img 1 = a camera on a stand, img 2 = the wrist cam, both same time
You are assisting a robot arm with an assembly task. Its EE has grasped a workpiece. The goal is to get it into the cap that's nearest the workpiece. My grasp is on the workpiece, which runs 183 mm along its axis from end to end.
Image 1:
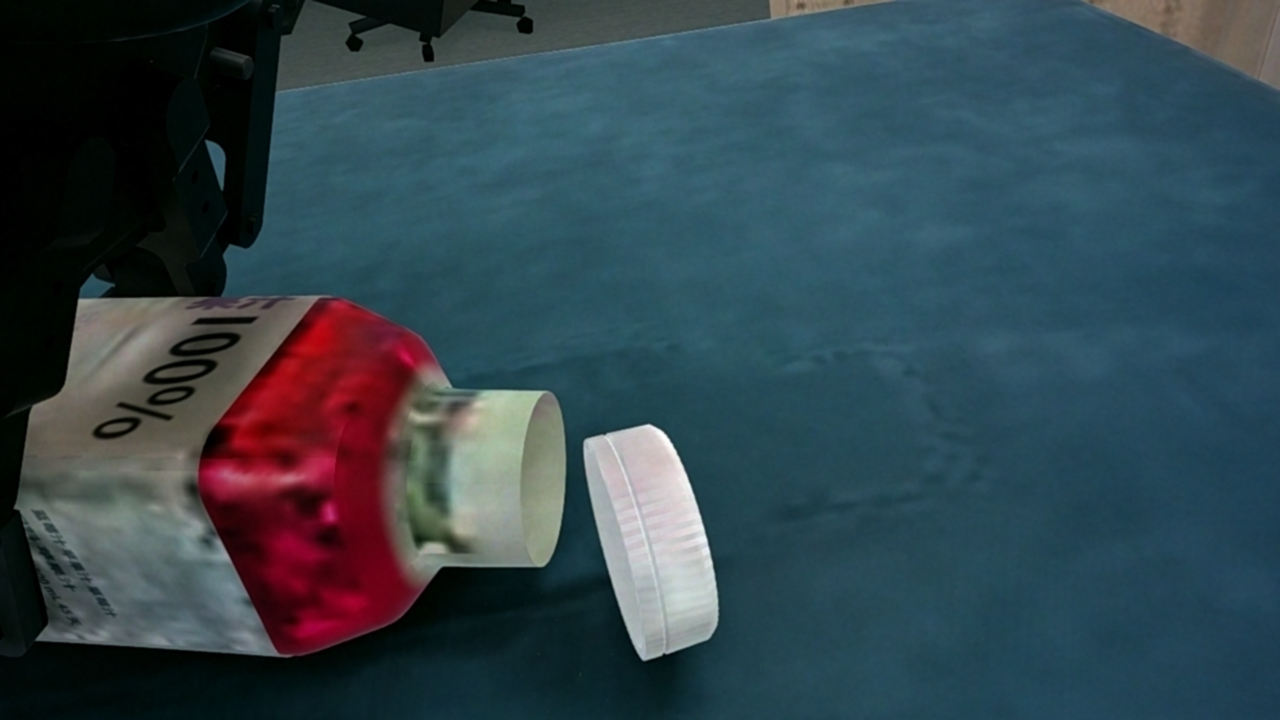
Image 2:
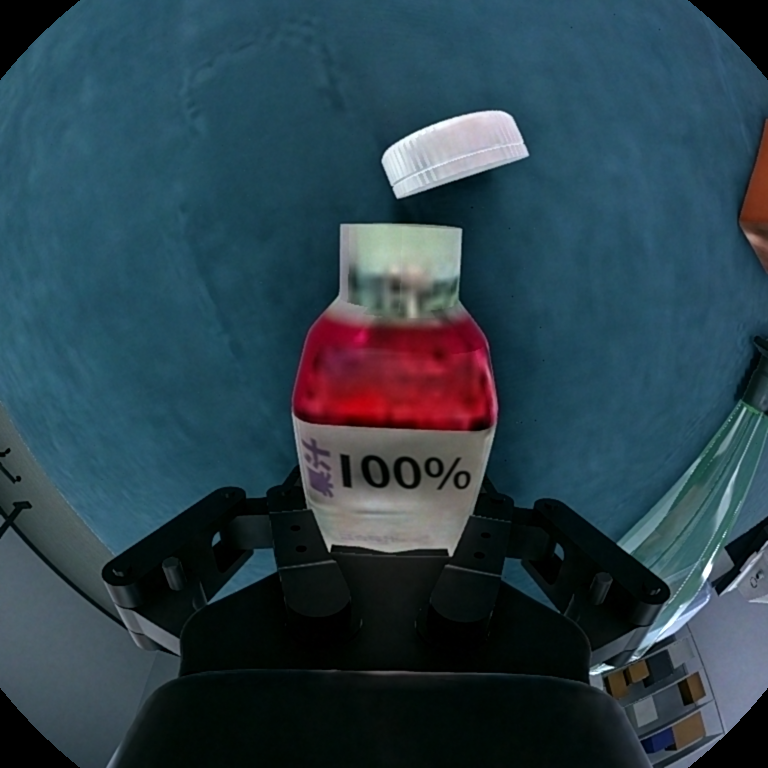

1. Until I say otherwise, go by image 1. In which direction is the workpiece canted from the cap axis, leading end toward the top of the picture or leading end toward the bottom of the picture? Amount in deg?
down, 16°
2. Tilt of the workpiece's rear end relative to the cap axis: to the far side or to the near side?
far side
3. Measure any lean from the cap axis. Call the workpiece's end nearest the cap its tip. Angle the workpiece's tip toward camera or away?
away
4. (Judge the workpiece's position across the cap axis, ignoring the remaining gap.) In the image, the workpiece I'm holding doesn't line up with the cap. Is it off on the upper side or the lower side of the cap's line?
upper
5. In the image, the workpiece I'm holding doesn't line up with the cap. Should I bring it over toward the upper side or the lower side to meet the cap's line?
lower
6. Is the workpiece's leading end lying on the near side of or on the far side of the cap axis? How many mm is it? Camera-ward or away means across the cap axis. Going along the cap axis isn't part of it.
far side, 15 mm
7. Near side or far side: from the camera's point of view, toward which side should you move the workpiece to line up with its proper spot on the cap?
Near side
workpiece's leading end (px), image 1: (547, 478)
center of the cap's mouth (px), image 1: (614, 547)
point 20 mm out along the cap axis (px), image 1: (501, 578)
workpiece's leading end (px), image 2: (401, 223)
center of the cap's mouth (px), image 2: (462, 174)
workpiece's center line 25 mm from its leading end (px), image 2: (398, 308)
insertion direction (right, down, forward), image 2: [-0.38, -0.82, -0.43]
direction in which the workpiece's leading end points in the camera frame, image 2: [0.02, -0.87, -0.49]
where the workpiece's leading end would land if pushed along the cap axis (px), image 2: (390, 199)
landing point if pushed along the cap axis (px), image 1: (585, 468)
